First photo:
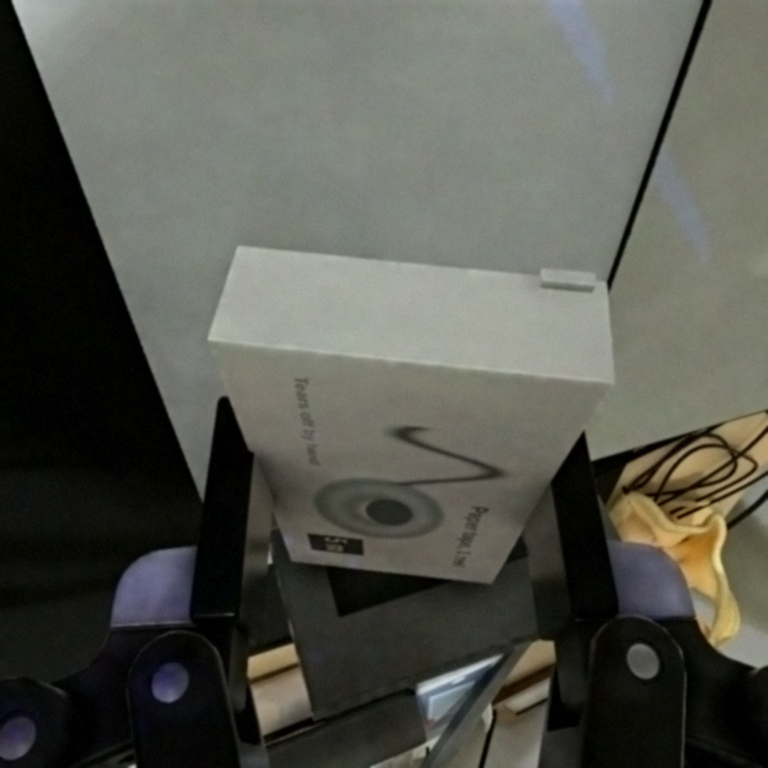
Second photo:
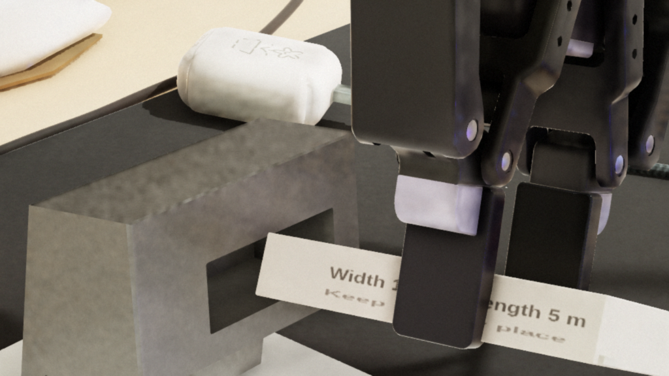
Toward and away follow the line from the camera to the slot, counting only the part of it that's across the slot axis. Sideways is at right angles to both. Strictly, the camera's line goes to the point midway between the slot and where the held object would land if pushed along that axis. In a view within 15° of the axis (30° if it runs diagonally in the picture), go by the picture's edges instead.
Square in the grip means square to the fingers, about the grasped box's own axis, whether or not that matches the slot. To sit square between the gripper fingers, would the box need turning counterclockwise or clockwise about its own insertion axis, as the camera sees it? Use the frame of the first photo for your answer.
Counterclockwise
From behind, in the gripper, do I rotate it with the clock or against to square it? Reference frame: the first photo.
against
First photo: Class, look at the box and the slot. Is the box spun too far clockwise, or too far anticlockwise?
clockwise
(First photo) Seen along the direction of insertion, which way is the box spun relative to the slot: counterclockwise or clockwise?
It's spun clockwise.
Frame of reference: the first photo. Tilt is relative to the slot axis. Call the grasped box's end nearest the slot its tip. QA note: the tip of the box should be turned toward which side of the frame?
Left
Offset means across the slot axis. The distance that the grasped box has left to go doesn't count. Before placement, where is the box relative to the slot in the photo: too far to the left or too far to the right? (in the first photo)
It's too far to the left.
